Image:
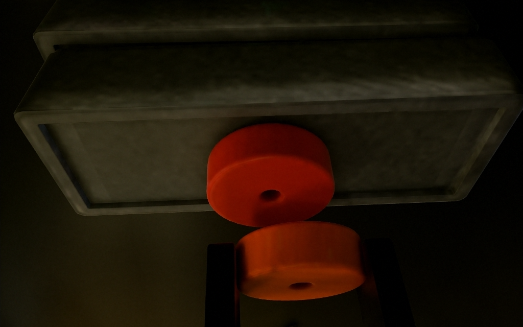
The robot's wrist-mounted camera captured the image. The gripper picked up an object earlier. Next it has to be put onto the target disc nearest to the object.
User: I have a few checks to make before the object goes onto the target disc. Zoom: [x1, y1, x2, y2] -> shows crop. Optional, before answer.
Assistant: [120, 37, 410, 327]
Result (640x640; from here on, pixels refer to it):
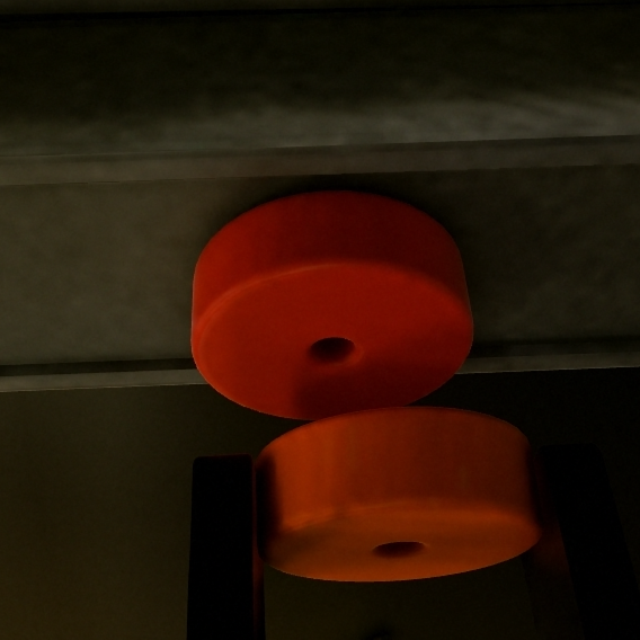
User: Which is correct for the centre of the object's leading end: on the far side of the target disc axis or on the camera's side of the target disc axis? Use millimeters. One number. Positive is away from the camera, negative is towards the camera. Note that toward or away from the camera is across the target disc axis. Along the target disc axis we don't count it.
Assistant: 11.6
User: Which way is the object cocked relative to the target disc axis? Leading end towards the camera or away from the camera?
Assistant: Towards
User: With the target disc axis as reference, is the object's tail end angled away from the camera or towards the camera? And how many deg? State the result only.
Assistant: 8° away
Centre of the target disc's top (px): x=333, y=354
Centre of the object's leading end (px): x=390, y=456
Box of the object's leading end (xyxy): [254, 403, 528, 499]
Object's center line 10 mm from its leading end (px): x=398, y=537
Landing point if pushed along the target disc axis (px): x=385, y=400
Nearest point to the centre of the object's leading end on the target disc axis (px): x=336, y=413
